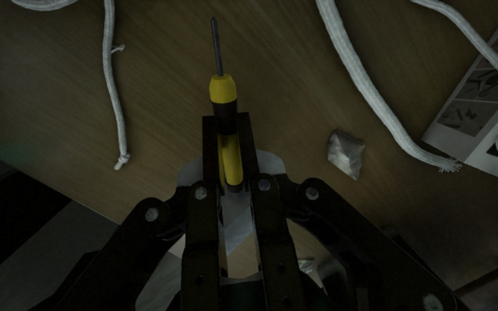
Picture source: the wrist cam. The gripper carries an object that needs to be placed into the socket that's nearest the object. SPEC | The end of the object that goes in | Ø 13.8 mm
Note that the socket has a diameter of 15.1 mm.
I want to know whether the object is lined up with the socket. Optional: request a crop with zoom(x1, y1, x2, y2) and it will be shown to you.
zoom(200, 130, 310, 240)
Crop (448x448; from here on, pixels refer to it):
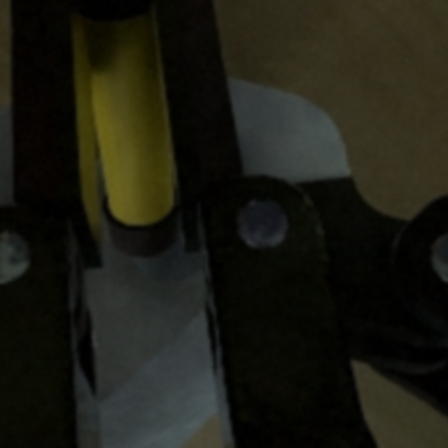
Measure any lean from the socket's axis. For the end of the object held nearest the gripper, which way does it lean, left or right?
right
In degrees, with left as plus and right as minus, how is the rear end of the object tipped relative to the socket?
-6°
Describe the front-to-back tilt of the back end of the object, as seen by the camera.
Leaning away from the camera
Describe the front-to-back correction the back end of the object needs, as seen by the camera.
Leaning toward the camera
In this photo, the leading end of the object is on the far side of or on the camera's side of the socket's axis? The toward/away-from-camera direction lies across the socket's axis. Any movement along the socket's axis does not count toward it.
camera's side
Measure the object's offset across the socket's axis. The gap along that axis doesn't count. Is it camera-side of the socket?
Yes.
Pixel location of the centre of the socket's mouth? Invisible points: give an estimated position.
(171, 244)
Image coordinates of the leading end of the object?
(146, 237)
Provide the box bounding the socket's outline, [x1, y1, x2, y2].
[131, 209, 211, 281]
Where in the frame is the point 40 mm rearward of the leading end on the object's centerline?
(122, 53)
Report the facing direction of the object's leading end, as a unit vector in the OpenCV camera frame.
[0.05, 0.78, 0.63]
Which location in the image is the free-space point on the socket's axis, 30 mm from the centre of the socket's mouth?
(147, 151)
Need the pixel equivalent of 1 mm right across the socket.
5.4
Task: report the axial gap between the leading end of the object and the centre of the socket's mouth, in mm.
7.2 mm
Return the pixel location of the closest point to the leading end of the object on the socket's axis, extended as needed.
(166, 225)
